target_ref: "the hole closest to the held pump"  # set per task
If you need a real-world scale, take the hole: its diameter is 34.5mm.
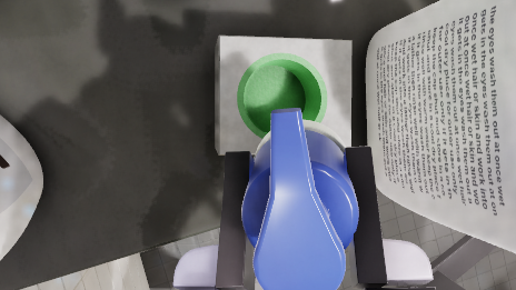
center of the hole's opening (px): [283, 98]
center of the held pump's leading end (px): [302, 164]
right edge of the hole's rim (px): [321, 98]
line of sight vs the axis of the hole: 11.3°
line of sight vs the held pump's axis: 20.4°
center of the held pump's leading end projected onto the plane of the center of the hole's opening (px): [280, 152]
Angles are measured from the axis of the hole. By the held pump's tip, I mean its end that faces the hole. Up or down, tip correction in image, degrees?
Down 12.7°
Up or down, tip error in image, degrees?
Up 12.7°
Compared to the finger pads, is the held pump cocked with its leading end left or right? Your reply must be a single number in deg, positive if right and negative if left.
-0.1
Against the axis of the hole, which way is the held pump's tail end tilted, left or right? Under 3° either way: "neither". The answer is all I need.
left
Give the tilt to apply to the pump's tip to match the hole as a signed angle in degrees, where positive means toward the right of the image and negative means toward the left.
-13.6°
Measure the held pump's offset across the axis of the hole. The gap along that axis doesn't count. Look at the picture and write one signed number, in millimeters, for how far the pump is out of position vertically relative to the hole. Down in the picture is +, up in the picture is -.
+23.6 mm
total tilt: 18.8°
